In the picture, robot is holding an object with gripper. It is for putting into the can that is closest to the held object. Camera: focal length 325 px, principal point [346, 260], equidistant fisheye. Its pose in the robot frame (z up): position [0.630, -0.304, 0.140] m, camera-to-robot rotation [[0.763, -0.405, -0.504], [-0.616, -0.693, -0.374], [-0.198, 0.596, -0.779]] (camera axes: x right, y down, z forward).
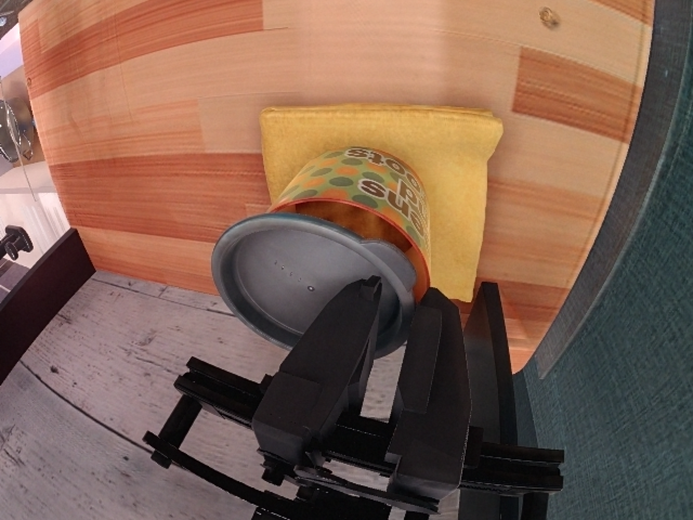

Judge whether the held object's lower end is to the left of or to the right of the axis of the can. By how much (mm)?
5.4 mm left

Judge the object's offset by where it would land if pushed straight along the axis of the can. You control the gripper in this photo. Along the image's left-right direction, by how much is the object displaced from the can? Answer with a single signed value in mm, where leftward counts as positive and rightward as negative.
+5.4 mm

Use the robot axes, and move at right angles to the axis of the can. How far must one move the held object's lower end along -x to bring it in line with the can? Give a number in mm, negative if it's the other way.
-3.0

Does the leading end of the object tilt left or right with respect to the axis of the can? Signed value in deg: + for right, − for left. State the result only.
0

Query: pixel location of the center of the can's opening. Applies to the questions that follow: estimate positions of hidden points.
[332, 284]

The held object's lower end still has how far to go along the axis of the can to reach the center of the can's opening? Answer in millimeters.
5.7 mm

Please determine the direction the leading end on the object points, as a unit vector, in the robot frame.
[0.09, 0.05, -0.99]

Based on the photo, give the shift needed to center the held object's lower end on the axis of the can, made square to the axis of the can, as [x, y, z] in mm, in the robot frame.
[3.0, -4.5, 0.0]

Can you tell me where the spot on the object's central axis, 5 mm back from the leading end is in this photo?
[308, 302]

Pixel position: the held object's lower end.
[312, 290]

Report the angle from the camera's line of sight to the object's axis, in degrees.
52

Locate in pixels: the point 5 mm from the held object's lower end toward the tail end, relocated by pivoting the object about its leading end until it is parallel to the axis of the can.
[308, 301]

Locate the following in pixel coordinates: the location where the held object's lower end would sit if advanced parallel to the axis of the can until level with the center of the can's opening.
[317, 279]

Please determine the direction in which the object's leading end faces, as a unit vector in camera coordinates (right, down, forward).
[0.23, -0.67, 0.71]

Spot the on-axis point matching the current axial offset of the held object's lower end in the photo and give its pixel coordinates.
[328, 296]

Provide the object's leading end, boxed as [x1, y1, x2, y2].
[234, 218, 400, 340]

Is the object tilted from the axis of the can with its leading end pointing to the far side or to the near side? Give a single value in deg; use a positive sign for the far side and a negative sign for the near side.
-6

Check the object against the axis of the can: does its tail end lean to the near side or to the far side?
Far side
